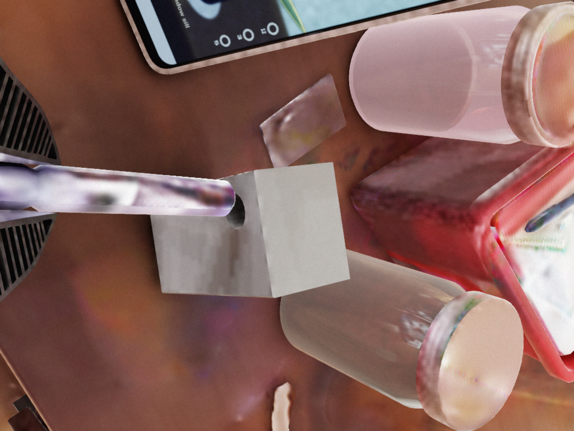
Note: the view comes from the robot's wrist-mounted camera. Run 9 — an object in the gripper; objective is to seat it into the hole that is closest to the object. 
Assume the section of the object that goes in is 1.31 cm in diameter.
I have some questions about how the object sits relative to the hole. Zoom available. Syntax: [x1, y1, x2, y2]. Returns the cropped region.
[110, 100, 310, 300]
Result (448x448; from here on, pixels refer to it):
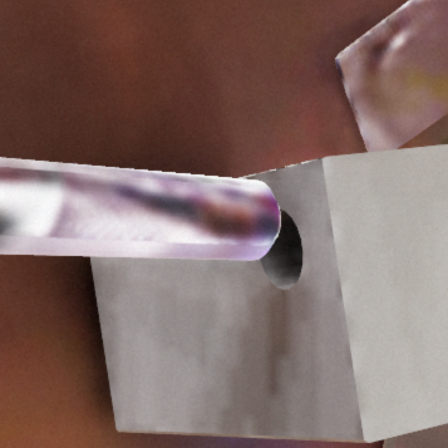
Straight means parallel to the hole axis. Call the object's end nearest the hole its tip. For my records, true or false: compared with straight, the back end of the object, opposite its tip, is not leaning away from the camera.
True
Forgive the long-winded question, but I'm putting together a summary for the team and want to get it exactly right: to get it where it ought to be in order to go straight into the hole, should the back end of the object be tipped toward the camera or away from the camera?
Away
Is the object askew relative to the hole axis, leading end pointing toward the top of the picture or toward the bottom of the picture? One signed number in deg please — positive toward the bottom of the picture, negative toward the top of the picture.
9
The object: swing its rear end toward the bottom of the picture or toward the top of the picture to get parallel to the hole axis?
down
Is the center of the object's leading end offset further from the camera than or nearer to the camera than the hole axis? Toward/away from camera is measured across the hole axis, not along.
nearer
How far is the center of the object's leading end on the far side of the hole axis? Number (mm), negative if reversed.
-6
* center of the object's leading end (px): [266, 221]
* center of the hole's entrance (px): [280, 249]
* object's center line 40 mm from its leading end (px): [41, 208]
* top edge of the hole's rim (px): [274, 208]
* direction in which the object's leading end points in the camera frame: [0.76, 0.03, 0.65]
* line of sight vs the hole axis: 58°
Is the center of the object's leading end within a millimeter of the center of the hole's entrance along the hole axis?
no
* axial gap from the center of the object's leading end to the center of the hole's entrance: 5 mm
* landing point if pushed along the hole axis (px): [294, 217]
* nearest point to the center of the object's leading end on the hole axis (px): [252, 253]
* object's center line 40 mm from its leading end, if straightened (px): [35, 251]
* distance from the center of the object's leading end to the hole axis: 8 mm
